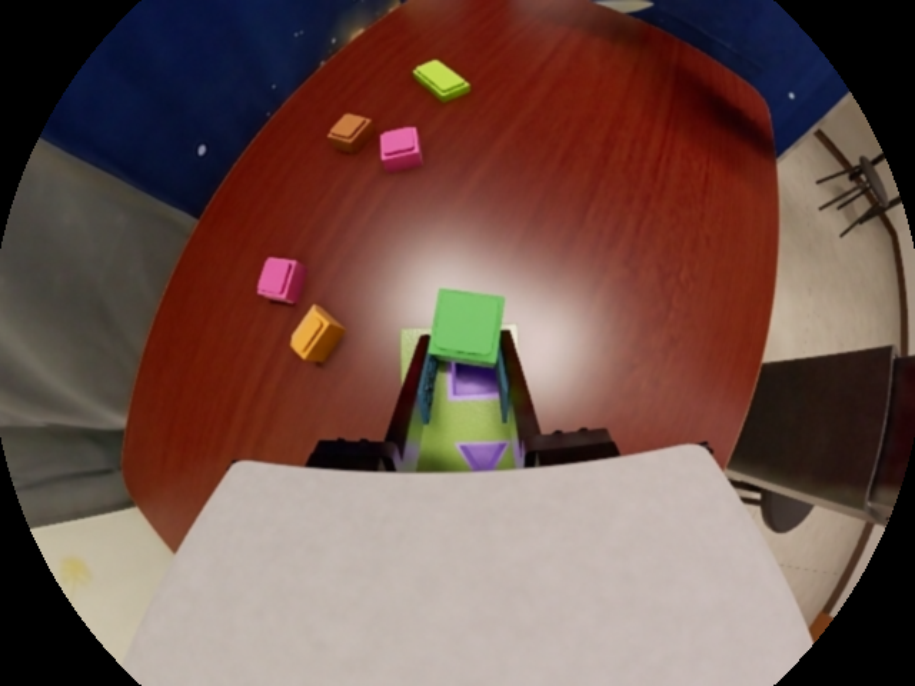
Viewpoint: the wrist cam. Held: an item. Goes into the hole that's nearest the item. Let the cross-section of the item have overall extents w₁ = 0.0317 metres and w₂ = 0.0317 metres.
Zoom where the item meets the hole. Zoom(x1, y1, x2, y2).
zoom(380, 200, 590, 410)
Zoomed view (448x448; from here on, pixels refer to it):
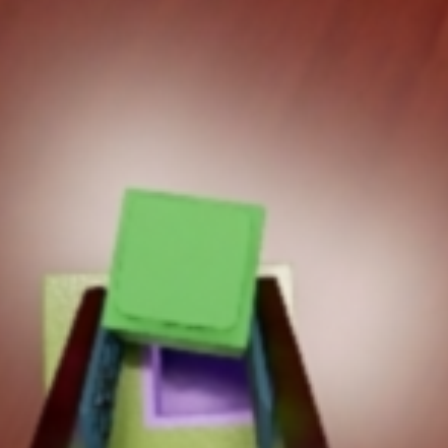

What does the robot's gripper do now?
Twist the item 11° counterclockwise, as seen from its rear end. Shift the item 5.3 mm right and 17.0 mm toward the bottom of the picture. Then guide it straight in.

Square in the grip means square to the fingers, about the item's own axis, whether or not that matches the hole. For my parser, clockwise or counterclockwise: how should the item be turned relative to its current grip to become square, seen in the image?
counterclockwise

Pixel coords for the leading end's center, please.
(191, 292)

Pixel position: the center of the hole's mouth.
(211, 355)

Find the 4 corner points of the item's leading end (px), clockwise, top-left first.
(143, 228), (257, 243), (241, 358), (125, 340)

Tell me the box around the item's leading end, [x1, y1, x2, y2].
[125, 228, 257, 358]

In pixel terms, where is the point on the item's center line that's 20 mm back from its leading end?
(188, 279)

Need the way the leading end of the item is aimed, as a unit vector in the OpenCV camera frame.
[0.08, 0.13, 0.99]

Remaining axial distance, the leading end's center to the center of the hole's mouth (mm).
Can't tell exactly from nearly end-on: about 0 to 16 mm. A look from the side would help.

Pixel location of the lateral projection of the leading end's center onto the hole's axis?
(211, 354)

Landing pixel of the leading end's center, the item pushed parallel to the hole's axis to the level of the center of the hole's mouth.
(191, 292)

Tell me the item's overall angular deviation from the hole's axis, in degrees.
1
